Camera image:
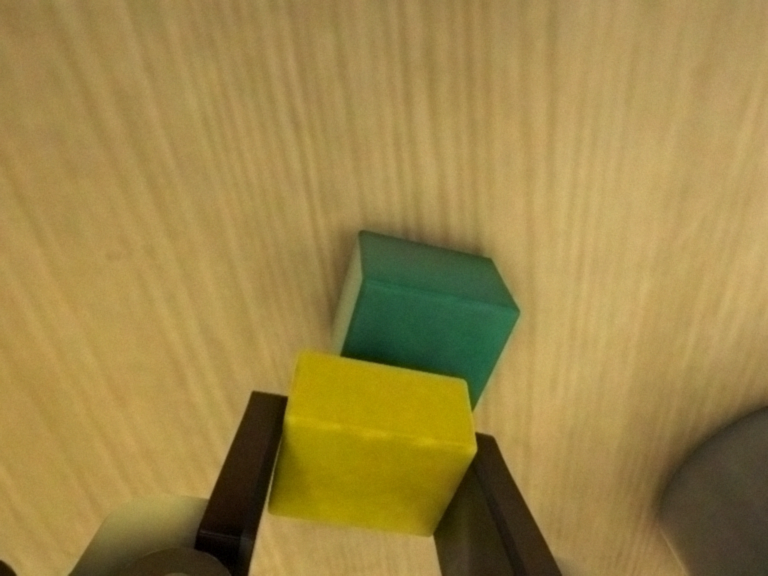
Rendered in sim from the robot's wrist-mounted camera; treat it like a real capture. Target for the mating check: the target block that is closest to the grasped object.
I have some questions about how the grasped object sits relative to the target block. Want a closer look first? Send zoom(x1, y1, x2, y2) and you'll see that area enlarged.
zoom(130, 106, 600, 576)
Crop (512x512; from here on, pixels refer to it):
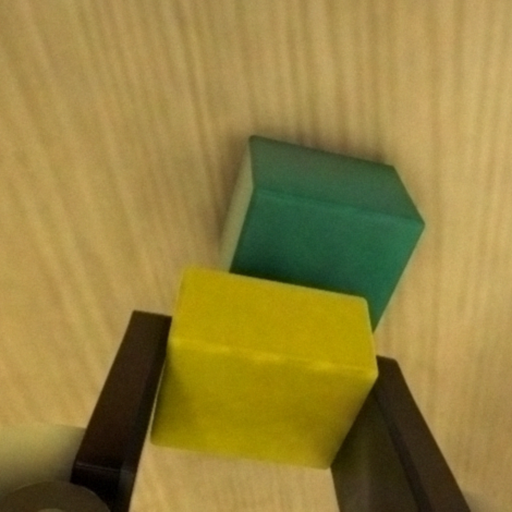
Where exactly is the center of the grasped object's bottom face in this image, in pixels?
[260, 333]
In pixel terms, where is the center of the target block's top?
[318, 273]
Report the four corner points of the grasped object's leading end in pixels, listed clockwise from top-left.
[184, 261], [368, 295], [324, 392], [164, 366]
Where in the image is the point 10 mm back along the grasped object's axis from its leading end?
[258, 377]
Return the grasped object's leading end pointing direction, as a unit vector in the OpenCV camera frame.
[0.01, -0.57, 0.82]
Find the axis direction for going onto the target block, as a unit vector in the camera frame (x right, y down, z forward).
[-0.08, -0.51, 0.86]
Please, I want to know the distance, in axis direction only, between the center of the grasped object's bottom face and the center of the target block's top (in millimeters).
10.3
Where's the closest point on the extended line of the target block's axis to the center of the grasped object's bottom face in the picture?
[326, 309]
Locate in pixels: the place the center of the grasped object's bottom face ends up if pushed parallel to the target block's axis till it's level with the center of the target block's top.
[258, 296]
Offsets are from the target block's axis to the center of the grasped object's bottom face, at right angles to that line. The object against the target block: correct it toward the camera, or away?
toward the camera
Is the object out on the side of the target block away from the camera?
Yes
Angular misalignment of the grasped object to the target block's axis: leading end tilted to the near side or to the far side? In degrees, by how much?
3° to the near side
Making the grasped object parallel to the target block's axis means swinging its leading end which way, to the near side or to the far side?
far side
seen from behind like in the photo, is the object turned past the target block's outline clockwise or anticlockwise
anticlockwise
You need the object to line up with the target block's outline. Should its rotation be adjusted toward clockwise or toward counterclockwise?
It should be adjusted toward clockwise.
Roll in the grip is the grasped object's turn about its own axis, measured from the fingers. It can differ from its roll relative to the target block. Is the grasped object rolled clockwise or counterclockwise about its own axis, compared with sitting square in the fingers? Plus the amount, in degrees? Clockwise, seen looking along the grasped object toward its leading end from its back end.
2° counterclockwise
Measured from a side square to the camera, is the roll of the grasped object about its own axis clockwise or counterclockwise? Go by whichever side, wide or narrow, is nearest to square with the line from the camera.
clockwise
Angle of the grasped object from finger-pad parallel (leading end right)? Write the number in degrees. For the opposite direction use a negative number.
0
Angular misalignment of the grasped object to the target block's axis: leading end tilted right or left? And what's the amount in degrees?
6° right
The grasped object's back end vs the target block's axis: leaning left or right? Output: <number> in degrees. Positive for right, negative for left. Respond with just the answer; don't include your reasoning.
-6
